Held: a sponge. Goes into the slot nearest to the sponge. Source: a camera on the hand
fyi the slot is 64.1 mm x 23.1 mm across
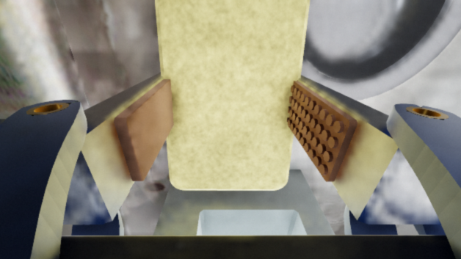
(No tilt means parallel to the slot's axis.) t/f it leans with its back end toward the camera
false
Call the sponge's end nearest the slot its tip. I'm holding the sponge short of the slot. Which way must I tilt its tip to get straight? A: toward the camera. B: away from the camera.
B
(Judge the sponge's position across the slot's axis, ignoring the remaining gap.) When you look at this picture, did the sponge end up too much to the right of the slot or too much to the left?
left
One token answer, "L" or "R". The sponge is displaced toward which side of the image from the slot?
L
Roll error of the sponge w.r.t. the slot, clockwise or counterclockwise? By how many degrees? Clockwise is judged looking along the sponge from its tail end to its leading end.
1° counterclockwise
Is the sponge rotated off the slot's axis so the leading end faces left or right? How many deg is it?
1° right
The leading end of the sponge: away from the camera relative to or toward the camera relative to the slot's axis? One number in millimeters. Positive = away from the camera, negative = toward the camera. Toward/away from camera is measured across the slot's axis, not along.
7.8
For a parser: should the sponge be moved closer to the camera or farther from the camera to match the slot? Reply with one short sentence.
It should be moved closer to the camera.
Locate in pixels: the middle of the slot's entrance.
(250, 226)
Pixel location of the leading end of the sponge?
(228, 181)
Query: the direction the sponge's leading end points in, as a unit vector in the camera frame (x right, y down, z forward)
[-0.01, 0.96, 0.28]
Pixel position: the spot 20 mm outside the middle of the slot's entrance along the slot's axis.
(253, 203)
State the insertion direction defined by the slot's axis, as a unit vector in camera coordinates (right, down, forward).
[-0.01, 0.87, 0.49]
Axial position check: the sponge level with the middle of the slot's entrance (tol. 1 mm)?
No
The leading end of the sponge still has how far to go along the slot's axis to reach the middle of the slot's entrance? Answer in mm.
27.1 mm
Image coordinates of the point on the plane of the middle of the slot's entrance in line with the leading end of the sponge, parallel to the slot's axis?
(228, 212)
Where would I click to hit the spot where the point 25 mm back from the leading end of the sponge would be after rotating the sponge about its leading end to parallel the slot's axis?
(229, 145)
